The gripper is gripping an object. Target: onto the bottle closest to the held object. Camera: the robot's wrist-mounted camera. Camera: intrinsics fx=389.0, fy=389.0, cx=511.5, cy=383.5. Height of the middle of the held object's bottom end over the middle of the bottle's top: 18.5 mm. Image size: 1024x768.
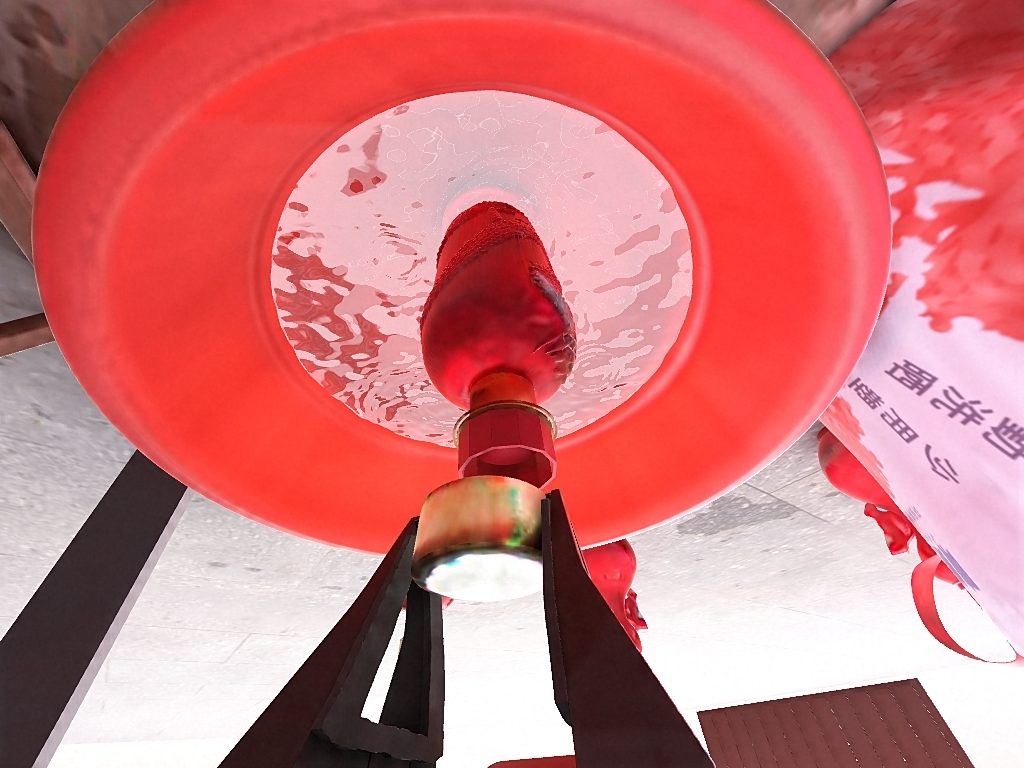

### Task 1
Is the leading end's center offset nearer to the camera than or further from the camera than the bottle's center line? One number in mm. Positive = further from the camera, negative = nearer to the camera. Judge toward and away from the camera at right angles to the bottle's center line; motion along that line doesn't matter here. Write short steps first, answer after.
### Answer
Leading end at (486, 510), bottle at (507, 474)
Gap along the axis ≈ 18.5 mm
Pushed straight on, it lands at (485, 466)
Its miss has a component of 9.6 px nearer to the camera
Scale that way ≈ 1.36 px/mm
Offset = 9.6 / 1.36 = 7.1 mm
Answer: -7.1
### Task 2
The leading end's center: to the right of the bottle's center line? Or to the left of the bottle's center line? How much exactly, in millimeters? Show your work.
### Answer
Leading end at (486, 510), bottle at (507, 474)
Gap along the axis ≈ 18.5 mm
Pushed straight on, it lands at (485, 466)
Its miss has a component of 22.2 px to the left
Scale that way ≈ 2.53 px/mm
Offset = 22.2 / 2.53 = 8.8 mm
Answer: 8.8 mm left
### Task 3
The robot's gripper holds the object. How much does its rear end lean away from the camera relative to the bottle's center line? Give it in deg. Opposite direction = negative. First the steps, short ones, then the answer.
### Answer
If it were straight, the object would be seen about 64° from end-on
It's seen about 61° from end-on
Its rear end leans 64 - 61 = 3° nearer to the camera, so its leading end points further from the camera
Answer: -3
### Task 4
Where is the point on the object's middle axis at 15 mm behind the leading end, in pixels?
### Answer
(486, 553)
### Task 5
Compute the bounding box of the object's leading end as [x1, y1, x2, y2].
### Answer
[421, 474, 550, 540]
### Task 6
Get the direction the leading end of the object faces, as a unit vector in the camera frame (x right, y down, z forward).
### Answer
[-0.05, -0.68, 0.73]
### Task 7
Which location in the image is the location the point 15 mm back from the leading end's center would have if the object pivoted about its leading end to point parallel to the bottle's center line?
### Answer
(488, 553)
